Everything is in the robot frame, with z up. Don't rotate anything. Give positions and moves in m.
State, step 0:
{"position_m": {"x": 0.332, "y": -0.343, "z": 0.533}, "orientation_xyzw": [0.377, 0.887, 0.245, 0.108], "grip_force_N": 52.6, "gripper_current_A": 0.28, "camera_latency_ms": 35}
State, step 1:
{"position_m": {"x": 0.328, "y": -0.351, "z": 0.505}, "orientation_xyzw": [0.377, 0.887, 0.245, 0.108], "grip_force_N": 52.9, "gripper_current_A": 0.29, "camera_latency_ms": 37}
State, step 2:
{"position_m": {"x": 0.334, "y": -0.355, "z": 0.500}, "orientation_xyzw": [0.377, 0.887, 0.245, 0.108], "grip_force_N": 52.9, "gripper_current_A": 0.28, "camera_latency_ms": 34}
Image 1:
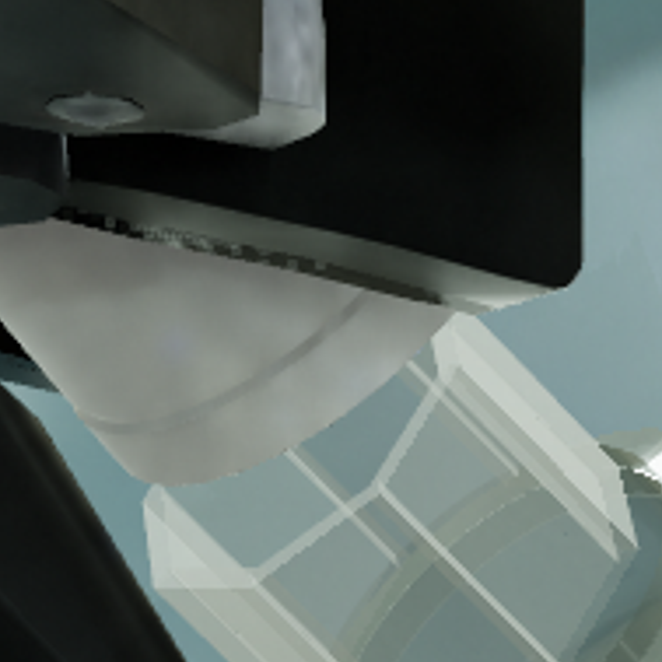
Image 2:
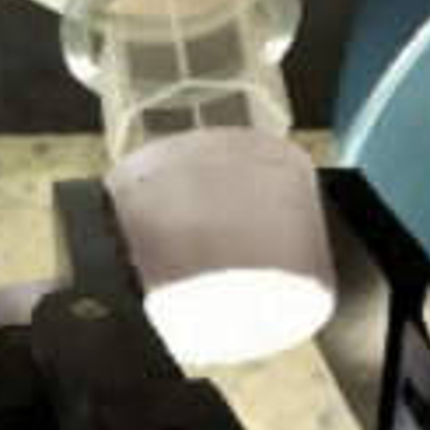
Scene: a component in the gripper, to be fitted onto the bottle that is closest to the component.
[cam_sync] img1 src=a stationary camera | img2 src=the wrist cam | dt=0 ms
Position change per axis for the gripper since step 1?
{"x": 0.006, "y": -0.004, "z": -0.005}
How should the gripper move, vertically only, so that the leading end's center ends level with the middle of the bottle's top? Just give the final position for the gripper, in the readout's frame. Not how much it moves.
{"x": 0.334, "y": -0.355, "z": 0.498}
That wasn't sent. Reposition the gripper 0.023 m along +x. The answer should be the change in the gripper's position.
{"x": 0.023, "y": 0.000, "z": 0.000}
